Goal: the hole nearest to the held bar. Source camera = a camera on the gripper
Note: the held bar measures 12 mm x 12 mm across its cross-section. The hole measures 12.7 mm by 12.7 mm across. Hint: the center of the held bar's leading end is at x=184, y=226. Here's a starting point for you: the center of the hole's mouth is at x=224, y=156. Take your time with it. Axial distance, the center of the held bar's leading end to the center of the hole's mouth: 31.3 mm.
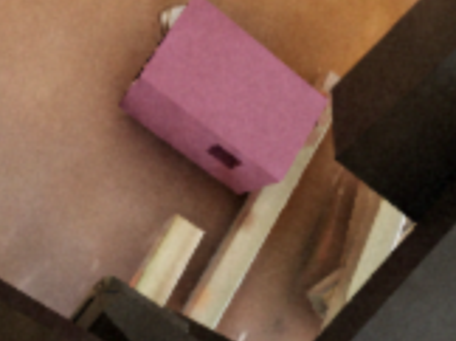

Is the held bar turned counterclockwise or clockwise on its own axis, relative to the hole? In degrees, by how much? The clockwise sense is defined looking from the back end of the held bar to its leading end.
Unclear from this view: somewhere between 18 degrees clockwise and 21 degrees counterclockwise. I'd look again from closer, or from another side.

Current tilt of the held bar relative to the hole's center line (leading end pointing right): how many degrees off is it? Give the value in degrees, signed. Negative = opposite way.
-2

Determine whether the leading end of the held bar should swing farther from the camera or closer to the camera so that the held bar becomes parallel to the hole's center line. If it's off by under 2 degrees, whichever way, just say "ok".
Closer

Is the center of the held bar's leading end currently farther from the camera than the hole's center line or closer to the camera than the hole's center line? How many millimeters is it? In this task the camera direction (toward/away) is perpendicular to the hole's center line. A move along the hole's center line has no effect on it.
Hard to tell from this view: somewhere between 6.0 mm closer and 7.0 mm farther. A closer look or another angle would help.
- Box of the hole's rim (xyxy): [204, 143, 244, 169]
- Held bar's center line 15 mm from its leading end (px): x=164, y=261
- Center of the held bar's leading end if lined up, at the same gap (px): x=181, y=226
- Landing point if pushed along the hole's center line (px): x=227, y=156
